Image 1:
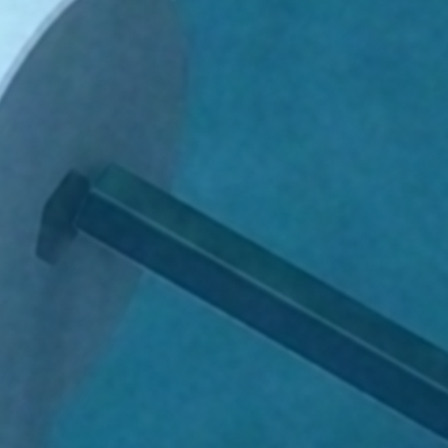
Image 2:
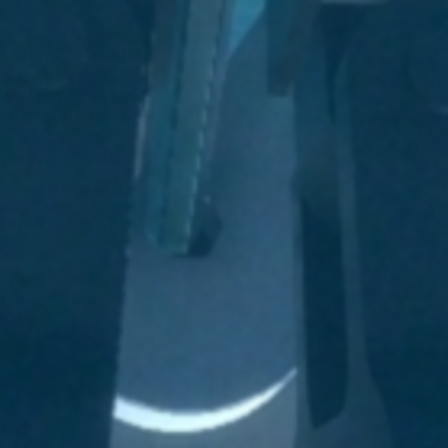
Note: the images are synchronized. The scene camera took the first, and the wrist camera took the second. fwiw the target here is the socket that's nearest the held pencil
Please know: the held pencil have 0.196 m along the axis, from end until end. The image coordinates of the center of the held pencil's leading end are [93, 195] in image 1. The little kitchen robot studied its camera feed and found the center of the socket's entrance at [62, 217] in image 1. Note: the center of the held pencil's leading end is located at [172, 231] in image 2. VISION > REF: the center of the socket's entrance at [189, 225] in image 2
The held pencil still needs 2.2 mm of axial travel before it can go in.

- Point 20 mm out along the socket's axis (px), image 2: [198, 188]
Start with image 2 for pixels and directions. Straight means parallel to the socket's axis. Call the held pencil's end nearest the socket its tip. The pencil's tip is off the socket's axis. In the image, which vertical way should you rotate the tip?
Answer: Up
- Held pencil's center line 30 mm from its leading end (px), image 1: [355, 345]
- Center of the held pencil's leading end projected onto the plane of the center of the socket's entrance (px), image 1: [74, 188]
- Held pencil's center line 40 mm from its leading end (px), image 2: [192, 72]
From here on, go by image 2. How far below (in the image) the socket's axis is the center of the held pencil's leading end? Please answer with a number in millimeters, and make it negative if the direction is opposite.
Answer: 1.5
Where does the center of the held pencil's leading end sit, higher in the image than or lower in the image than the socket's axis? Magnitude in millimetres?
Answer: Lower, 1.5 mm
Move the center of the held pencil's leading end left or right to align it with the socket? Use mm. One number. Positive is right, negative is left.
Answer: 2.7
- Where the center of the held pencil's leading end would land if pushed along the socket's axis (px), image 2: [171, 235]
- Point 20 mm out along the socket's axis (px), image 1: [239, 283]
